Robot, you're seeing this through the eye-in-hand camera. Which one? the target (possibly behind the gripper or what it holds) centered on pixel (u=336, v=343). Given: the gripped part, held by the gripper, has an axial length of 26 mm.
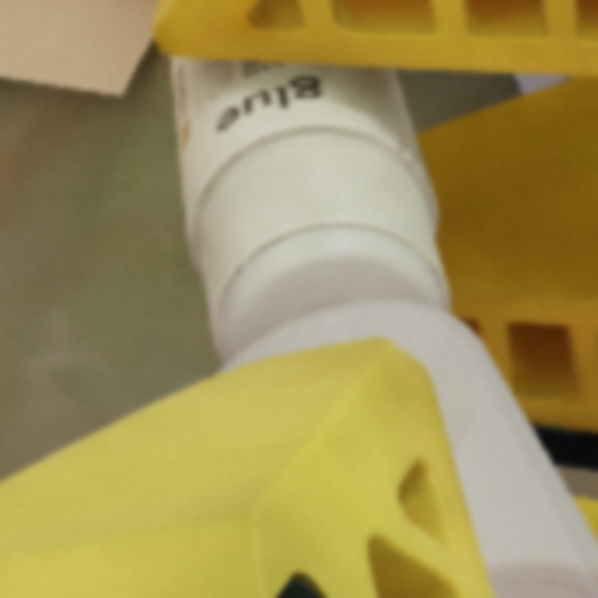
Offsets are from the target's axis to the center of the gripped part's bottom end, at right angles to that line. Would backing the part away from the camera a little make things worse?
No

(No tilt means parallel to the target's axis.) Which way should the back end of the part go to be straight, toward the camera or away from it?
Toward the camera, by 8°.

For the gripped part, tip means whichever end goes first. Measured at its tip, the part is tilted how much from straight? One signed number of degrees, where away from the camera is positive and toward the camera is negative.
-8°

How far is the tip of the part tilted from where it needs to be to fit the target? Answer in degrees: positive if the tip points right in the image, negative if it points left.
-11°

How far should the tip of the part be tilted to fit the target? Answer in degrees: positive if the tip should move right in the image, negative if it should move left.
+11°

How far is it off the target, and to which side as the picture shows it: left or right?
1 mm to the left
